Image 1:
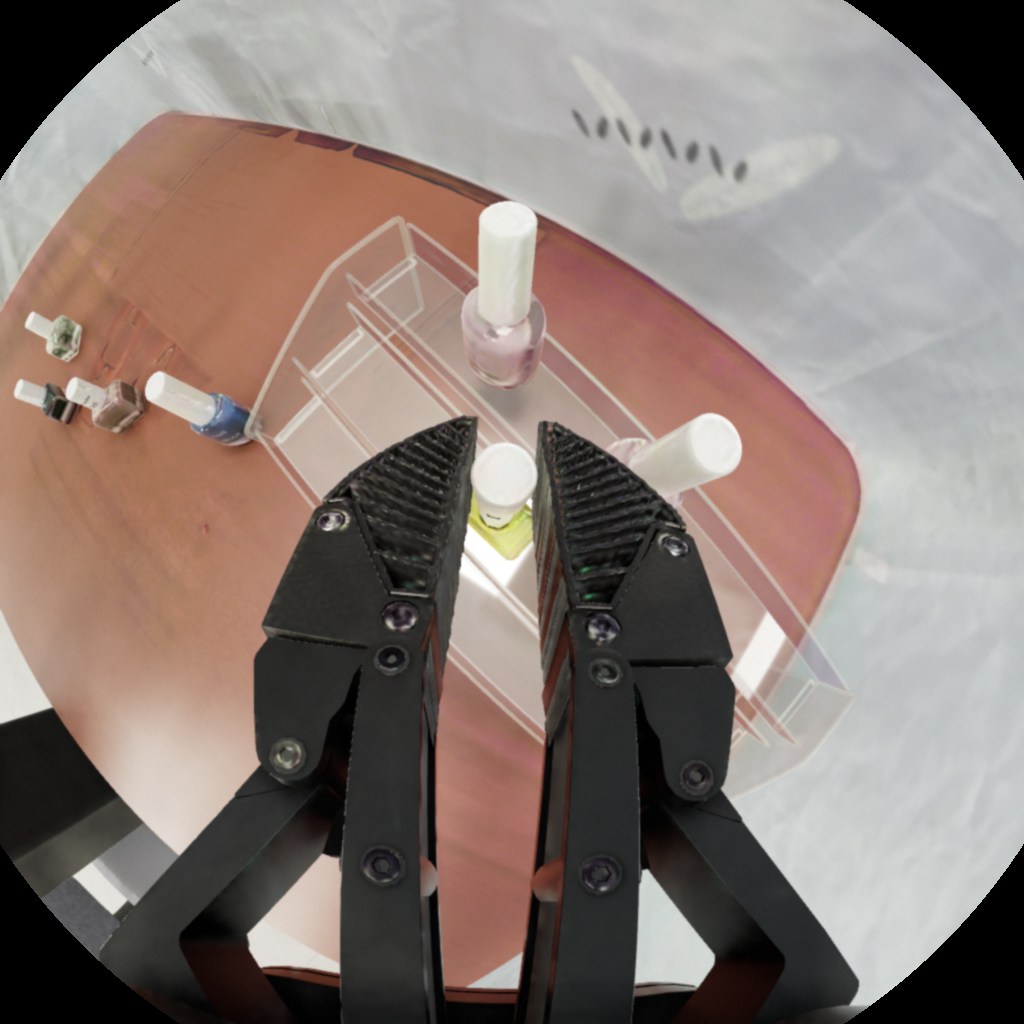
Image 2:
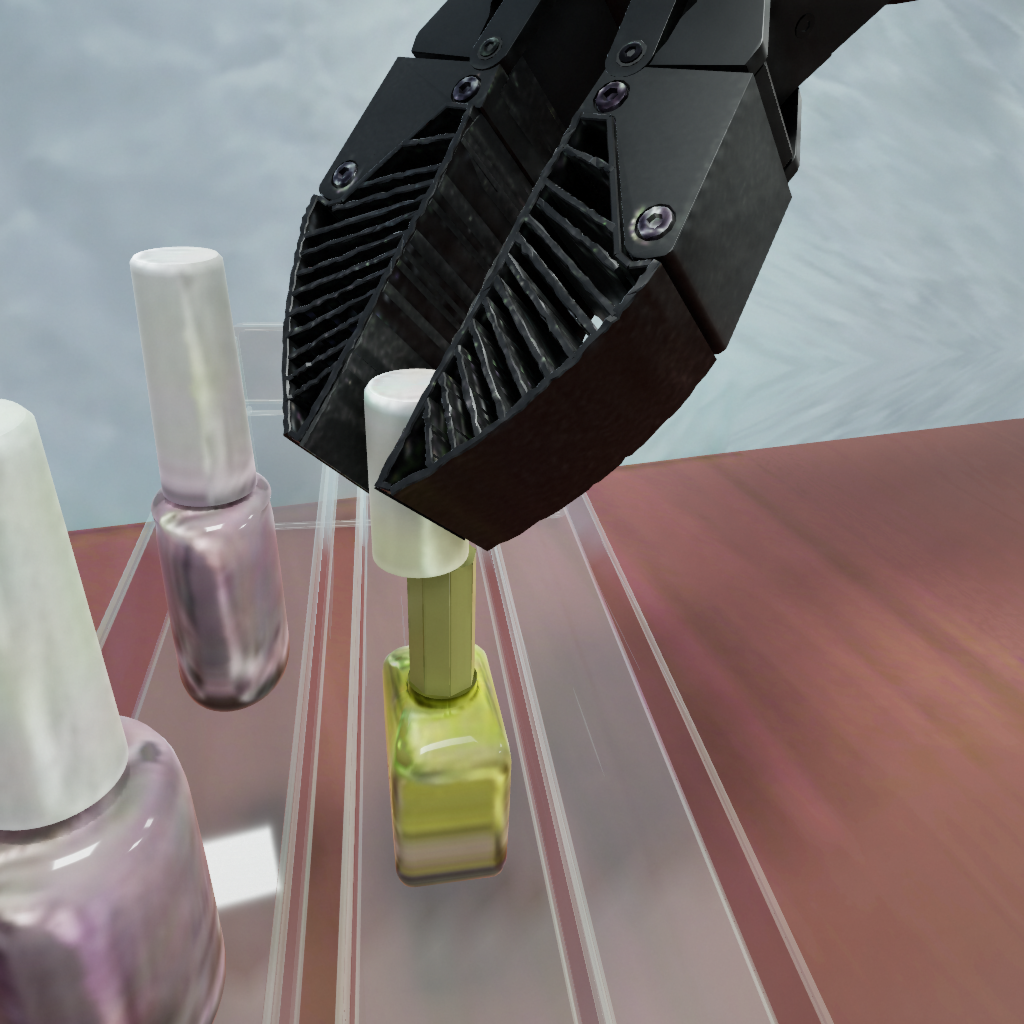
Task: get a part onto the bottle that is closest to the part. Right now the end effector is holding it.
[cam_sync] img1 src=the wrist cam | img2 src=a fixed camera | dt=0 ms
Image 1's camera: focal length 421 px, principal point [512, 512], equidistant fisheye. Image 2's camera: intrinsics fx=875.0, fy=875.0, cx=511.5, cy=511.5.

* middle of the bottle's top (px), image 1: [497, 504]
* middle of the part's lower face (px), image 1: [501, 491]
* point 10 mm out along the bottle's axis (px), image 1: [497, 501]
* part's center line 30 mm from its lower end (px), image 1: [504, 474]
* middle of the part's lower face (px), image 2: [420, 552]
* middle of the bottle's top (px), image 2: [441, 553]
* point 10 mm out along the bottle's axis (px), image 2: [441, 502]
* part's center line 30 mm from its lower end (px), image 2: [415, 384]
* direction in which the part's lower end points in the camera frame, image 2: [-0.02, 0.88, 0.48]
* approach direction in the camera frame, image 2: [-0.03, 0.88, 0.48]
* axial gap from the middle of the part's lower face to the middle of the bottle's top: 1.6 mm
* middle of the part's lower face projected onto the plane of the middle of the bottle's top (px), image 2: [421, 560]
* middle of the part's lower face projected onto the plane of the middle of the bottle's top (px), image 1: [501, 492]
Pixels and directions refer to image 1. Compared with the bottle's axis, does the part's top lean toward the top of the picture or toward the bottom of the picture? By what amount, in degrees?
0°
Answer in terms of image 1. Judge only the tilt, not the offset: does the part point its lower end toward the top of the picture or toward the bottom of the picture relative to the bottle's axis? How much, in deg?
0°
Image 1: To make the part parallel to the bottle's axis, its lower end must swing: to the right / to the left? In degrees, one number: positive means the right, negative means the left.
0
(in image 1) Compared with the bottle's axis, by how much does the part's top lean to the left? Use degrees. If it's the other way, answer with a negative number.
0
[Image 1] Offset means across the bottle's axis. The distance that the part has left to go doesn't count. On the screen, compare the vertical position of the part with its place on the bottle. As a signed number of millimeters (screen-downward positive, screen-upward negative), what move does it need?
+3.8 mm
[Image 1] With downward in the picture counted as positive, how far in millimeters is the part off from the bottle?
-3.8 mm
